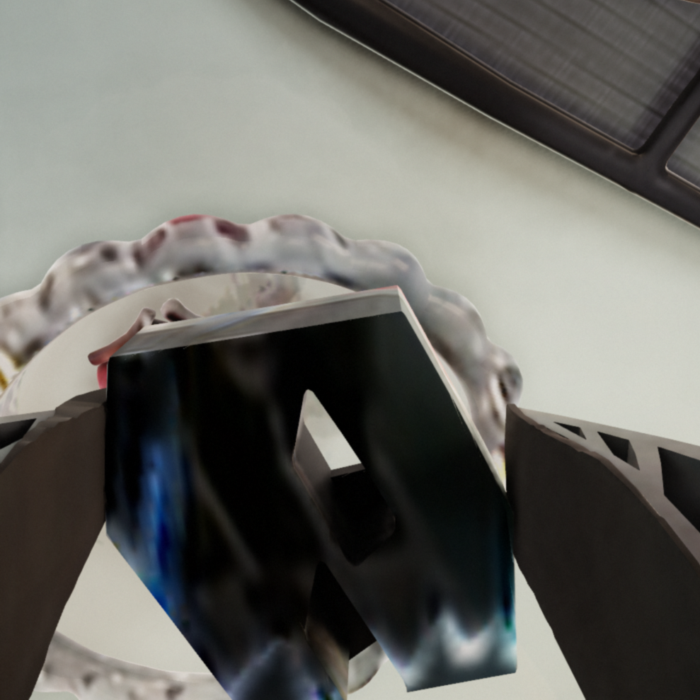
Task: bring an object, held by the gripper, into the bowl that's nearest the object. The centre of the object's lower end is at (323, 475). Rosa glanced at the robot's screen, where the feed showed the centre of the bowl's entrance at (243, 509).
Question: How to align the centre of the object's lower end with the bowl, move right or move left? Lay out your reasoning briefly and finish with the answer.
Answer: Leading end at (323, 475), bowl at (243, 509)
Gap along the axis ≈ 10.3 mm
Pushed straight in, it lands at (314, 429)
Its miss has a component of 81.4 px right
Scale that way ≈ 7.09 px/mm
Offset = 81.4 / 7.09 = 11.5 mm
Answer: left

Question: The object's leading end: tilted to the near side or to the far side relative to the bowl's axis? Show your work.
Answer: Leading end at (323, 475)
10 mm back along its center line: (323, 505)
If it were straight, that would be at (333, 526)
The difference has a component of 19.2 px to the near side
At about 6.22 px/mm, that's 19.2 / 6.22 = 3.1 mm
Its back end leans asin(3.1 / 10) = 18° that way, so its leading end points to the far side
Answer: far side

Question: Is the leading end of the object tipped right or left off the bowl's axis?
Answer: right

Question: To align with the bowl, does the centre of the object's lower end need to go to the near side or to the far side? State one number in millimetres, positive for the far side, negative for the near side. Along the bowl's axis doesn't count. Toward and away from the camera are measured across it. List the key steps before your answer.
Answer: Leading end at (323, 475), bowl at (243, 509)
Gap along the axis ≈ 10.3 mm
Pushed straight in, it lands at (314, 429)
Its miss has a component of 65.8 px to the near side
Scale that way ≈ 5.51 px/mm
Offset = 65.8 / 5.51 = 11.9 mm
Answer: +11.9
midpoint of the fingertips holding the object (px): (318, 478)
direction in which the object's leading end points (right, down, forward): [-0.13, -0.15, 0.98]
